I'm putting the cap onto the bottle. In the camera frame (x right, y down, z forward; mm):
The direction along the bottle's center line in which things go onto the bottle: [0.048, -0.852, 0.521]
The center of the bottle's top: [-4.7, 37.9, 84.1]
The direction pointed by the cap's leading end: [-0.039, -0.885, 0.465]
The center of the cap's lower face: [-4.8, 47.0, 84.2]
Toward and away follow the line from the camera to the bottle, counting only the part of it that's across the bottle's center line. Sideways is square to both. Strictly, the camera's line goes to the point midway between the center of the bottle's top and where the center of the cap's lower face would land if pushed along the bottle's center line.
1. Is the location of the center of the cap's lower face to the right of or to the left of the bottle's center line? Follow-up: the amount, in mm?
Right, 0.5 mm

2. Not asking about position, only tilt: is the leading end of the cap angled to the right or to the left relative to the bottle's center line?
Left

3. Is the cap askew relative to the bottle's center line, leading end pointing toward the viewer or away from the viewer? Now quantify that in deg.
Toward, 3°

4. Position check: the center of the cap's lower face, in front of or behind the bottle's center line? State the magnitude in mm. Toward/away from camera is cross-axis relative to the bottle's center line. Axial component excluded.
Behind, 4.8 mm
